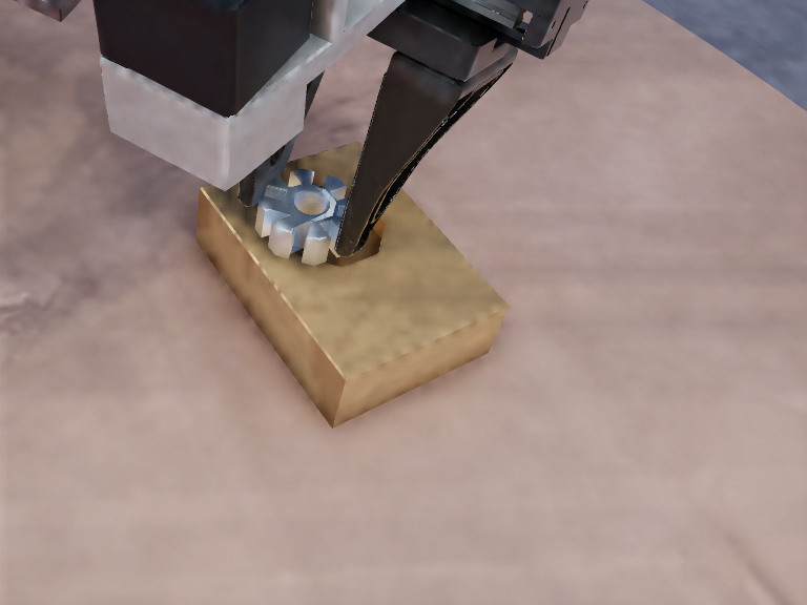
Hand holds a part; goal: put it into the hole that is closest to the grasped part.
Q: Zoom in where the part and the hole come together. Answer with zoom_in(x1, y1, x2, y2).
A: zoom_in(160, 100, 430, 370)
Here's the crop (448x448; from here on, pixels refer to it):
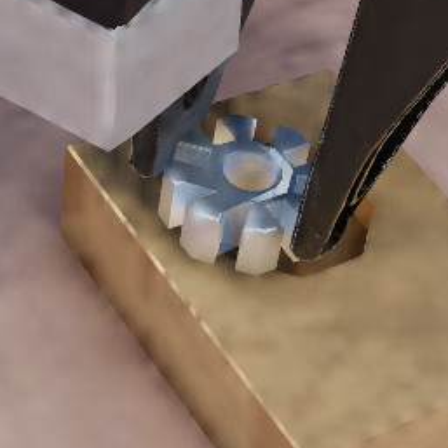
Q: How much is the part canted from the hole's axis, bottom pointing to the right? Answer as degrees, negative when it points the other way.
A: 0
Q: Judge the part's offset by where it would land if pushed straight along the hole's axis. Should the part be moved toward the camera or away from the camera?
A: away from the camera
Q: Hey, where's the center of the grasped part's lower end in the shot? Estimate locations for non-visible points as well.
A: x=241, y=214
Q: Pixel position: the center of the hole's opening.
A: x=284, y=207
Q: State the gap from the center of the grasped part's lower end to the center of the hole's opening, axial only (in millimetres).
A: 2 mm
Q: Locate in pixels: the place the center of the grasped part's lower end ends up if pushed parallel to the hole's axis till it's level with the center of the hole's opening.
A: x=240, y=222
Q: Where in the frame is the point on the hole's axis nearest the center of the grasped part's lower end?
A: x=285, y=200
